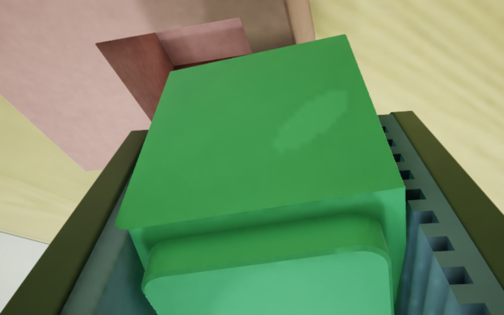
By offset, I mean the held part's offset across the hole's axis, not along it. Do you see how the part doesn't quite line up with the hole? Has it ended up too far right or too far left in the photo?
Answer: It's ended up too far right.
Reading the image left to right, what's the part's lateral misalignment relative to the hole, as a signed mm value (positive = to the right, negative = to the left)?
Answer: +18.3 mm
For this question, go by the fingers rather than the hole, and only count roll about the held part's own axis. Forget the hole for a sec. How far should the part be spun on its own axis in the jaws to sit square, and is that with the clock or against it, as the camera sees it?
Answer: 8 degrees with the clock
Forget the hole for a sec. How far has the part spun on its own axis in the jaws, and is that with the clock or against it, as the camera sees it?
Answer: 8 degrees against the clock
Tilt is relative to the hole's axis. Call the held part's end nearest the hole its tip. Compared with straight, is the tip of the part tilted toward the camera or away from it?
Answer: The tip is tilted 18° away from the camera.
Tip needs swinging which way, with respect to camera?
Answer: Toward the camera.
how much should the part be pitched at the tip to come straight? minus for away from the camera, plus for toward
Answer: +18°
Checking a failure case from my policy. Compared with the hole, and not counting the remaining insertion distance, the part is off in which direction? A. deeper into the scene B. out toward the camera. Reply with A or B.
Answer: B
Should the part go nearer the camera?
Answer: No
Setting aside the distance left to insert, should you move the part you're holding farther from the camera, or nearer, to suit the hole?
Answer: Farther
